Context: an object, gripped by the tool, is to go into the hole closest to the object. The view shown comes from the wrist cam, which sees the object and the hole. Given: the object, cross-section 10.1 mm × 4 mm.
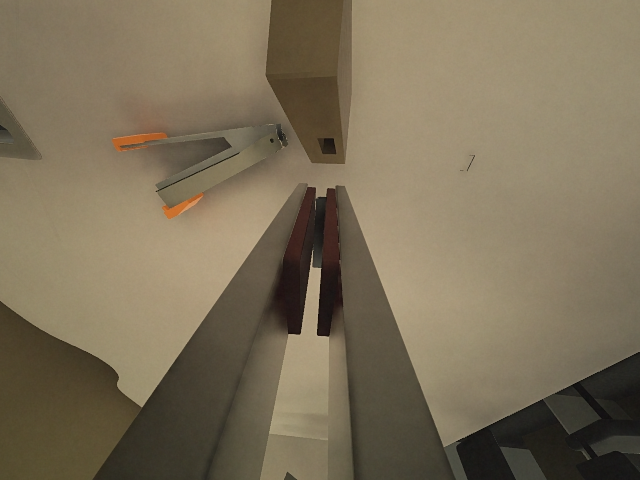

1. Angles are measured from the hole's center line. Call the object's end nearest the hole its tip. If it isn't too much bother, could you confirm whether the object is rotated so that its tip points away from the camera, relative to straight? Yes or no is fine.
No
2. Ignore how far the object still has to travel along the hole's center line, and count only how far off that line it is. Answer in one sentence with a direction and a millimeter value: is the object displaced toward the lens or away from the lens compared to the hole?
It is displaced 4 mm away from the lens.
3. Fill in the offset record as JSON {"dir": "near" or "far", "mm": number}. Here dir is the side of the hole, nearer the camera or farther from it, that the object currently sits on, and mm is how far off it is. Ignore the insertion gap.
{"dir": "far", "mm": 4}
